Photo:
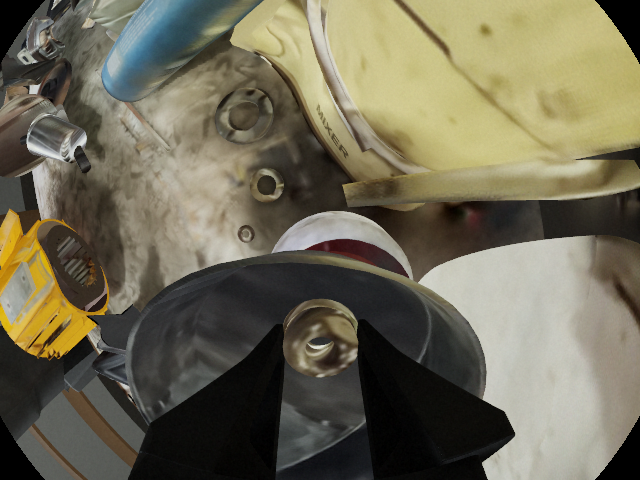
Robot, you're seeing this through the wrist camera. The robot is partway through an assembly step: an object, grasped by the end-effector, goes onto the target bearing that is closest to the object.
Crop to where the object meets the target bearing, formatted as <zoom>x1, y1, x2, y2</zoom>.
<zoom>270, 270, 420, 420</zoom>
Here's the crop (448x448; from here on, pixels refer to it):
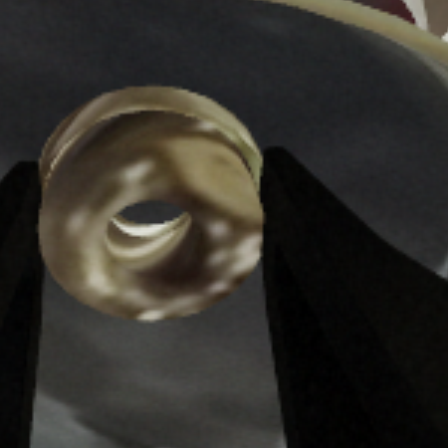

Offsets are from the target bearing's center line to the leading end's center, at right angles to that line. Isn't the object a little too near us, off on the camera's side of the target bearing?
Yes

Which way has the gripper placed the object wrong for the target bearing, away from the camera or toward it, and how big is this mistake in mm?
Toward the camera, 3.7 mm.
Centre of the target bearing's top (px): [151, 219]
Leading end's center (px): [150, 202]
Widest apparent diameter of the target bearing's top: 244 px
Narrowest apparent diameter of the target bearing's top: 197 px
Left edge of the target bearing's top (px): [28, 220]
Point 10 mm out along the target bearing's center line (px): [152, 255]
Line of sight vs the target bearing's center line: 34°
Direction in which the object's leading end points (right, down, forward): [-0.02, -0.19, 0.98]

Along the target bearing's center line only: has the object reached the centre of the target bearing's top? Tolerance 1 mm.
Yes
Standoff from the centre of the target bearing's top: 0.5 mm
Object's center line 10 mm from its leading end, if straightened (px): [151, 238]
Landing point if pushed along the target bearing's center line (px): [150, 201]
